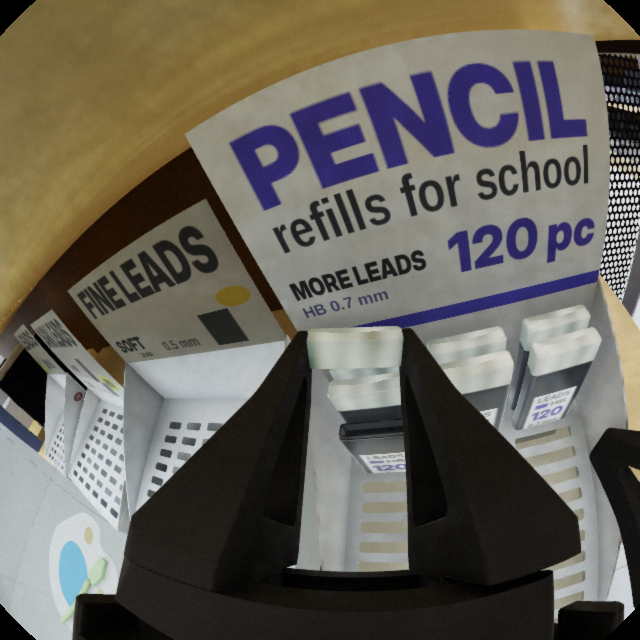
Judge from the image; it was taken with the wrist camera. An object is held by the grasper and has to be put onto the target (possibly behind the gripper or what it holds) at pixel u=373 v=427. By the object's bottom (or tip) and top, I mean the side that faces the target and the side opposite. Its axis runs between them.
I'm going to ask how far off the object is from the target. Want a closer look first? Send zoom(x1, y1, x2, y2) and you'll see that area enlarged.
zoom(250, 310, 430, 490)
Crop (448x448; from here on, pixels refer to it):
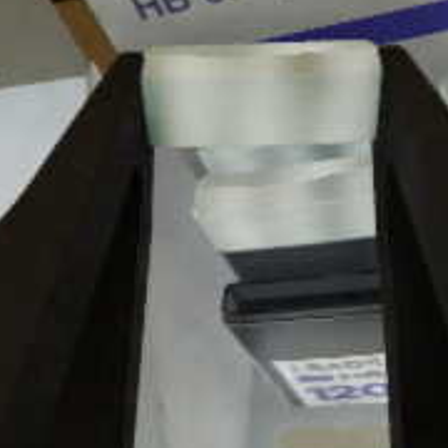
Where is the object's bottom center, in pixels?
(262,128)
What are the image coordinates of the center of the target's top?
(308,293)
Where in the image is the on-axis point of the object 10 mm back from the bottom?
(260,69)
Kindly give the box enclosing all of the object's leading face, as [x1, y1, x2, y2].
[145, 107, 379, 149]
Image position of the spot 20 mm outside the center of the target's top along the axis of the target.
(277,232)
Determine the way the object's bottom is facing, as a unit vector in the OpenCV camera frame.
[0.09, 0.86, 0.50]
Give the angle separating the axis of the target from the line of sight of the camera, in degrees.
30°
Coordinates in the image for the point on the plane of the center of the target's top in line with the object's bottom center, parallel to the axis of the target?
(315,244)
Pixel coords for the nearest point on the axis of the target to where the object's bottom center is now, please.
(251,183)
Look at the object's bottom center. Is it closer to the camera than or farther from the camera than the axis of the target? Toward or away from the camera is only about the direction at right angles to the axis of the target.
farther
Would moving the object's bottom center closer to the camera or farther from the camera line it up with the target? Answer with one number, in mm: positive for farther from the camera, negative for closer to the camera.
-8.3
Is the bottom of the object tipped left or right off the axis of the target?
left
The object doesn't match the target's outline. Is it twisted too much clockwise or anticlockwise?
anticlockwise
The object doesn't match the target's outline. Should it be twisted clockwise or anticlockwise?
clockwise
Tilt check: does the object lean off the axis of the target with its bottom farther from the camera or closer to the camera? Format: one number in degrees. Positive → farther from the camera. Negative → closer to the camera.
-5
